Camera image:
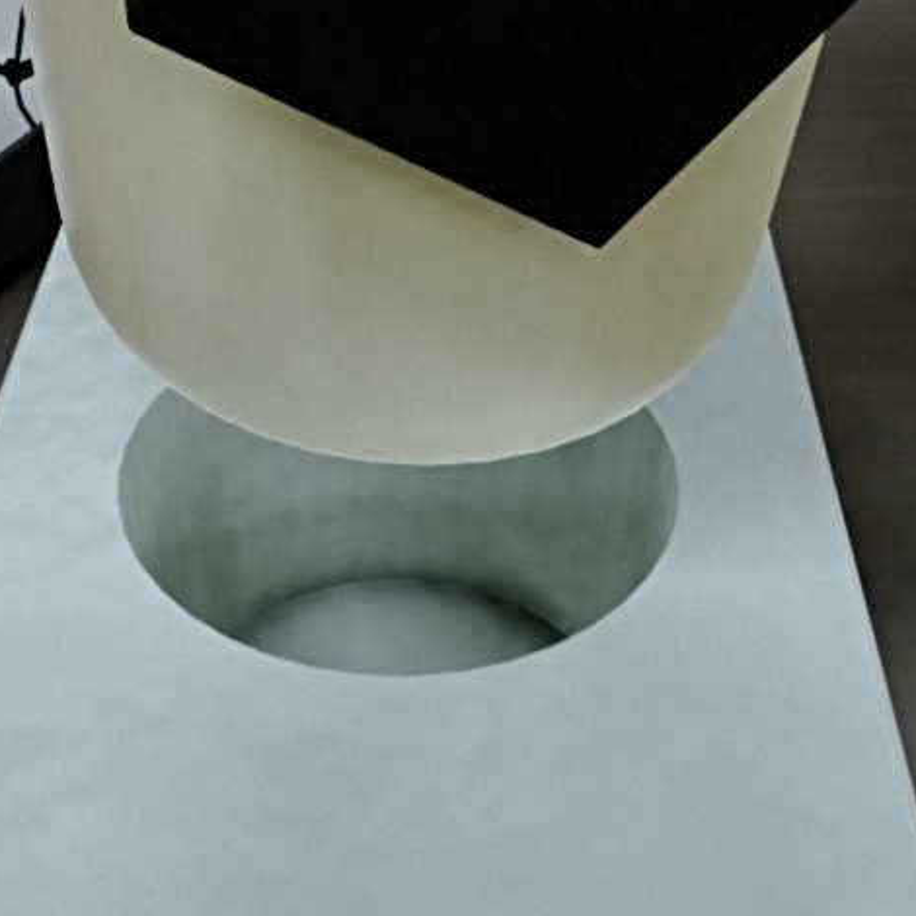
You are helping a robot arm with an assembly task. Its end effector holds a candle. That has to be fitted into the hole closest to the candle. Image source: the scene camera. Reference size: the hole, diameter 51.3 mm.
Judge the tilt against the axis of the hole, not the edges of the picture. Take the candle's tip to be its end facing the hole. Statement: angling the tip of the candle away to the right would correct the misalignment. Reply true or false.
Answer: true
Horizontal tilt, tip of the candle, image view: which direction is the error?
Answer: Left
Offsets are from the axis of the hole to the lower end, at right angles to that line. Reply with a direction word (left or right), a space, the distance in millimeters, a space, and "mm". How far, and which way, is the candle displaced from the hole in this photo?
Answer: right 1 mm
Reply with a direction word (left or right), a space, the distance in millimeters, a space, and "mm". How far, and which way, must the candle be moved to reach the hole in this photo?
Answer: left 1 mm
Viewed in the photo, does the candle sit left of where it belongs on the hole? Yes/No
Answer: No
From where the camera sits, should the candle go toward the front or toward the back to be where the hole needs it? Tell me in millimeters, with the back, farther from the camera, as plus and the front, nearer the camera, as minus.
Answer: +8 mm
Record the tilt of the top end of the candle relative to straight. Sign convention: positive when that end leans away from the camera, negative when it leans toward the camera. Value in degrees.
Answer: -9.6°
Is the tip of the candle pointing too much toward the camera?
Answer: No
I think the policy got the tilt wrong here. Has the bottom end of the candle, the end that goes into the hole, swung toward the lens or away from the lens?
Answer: away
